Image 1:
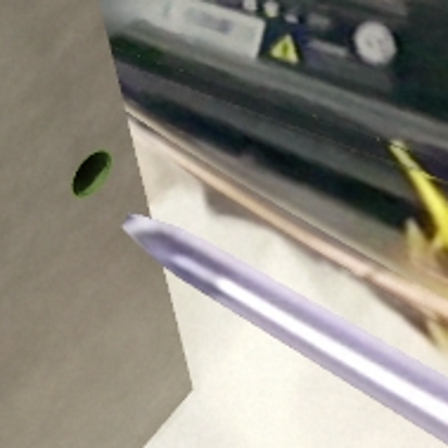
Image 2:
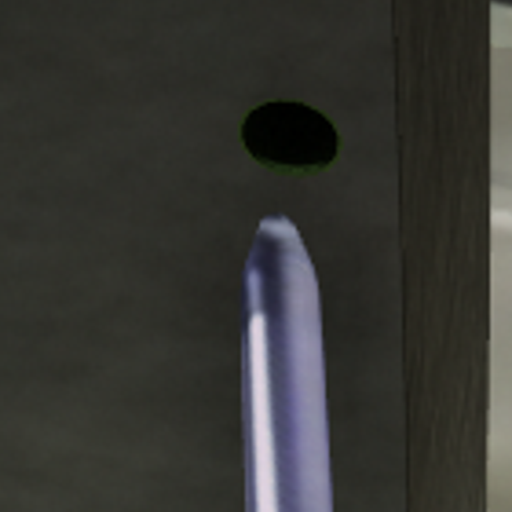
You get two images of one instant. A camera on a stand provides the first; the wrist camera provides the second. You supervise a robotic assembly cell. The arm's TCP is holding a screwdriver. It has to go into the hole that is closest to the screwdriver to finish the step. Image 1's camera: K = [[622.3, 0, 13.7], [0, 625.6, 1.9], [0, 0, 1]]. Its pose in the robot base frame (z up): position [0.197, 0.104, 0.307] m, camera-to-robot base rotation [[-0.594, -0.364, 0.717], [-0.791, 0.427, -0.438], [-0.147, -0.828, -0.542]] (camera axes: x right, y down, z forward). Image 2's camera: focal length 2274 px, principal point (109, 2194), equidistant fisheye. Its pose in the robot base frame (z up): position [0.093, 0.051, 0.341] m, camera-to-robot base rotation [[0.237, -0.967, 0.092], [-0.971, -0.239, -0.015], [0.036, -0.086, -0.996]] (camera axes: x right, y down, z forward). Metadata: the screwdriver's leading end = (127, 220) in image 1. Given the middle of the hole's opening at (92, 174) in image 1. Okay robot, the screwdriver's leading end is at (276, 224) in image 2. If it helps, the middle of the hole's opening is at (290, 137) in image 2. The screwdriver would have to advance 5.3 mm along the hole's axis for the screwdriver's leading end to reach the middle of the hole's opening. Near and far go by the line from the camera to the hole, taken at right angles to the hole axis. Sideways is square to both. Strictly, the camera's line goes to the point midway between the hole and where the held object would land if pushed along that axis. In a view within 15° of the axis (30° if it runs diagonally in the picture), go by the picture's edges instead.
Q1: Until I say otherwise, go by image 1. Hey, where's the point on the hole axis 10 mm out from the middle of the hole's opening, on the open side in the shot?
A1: (151, 222)

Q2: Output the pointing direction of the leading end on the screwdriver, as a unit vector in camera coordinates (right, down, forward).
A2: [-0.77, -0.32, 0.55]

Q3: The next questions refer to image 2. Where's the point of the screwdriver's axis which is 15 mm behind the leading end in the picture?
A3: (283, 358)

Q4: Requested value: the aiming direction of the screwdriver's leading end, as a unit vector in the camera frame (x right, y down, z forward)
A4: [0.00, -1.00, 0.00]

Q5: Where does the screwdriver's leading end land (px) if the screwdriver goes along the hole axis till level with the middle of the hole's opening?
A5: (291, 187)

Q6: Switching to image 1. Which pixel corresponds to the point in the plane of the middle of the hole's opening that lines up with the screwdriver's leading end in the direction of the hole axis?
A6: (97, 195)

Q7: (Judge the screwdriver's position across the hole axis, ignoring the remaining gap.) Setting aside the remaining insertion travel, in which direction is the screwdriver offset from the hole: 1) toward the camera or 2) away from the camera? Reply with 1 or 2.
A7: 2

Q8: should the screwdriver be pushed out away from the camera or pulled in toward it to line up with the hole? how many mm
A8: pulled in toward the camera, 4.3 mm

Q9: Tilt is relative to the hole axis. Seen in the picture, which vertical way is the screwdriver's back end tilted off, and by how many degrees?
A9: Up, 10°

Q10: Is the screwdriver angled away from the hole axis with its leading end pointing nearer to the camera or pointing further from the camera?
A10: Nearer

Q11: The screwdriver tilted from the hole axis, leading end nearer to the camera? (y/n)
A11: Yes

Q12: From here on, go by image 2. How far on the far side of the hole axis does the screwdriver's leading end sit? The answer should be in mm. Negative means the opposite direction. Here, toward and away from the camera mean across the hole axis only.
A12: +4.4

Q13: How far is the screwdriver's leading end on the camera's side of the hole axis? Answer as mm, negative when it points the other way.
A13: -4.4
